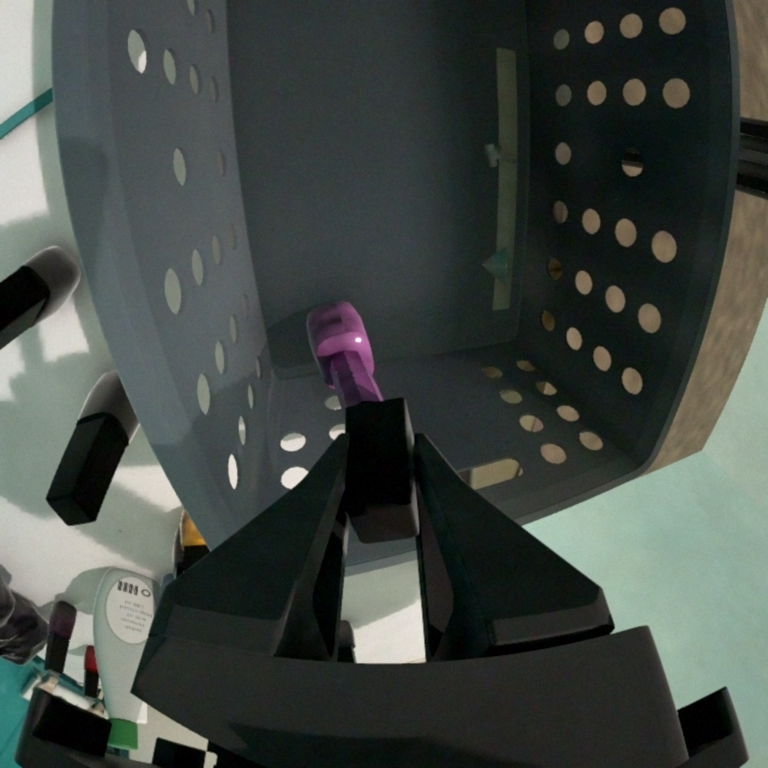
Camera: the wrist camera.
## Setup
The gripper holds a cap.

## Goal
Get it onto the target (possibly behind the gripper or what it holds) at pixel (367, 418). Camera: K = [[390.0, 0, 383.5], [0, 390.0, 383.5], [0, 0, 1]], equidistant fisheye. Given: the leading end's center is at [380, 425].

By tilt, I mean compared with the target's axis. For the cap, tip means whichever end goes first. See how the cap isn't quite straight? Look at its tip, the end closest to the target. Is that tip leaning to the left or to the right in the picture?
Right

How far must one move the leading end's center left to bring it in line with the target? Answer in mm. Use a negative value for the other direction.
3.0

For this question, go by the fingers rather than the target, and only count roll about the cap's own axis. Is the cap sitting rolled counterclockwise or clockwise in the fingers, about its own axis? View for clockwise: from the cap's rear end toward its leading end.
counterclockwise

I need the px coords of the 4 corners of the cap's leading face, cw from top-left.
[343, 407], [404, 396], [414, 441], [358, 451]

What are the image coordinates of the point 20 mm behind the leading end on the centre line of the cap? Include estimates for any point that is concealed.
[381, 469]

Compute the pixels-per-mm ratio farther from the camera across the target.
2.3

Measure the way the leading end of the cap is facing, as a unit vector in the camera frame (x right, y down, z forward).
[-0.02, -0.56, 0.83]

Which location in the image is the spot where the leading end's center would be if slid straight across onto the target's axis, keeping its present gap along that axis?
[371, 427]

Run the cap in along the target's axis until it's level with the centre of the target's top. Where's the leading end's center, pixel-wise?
[376, 416]

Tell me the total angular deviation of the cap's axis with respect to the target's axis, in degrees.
14
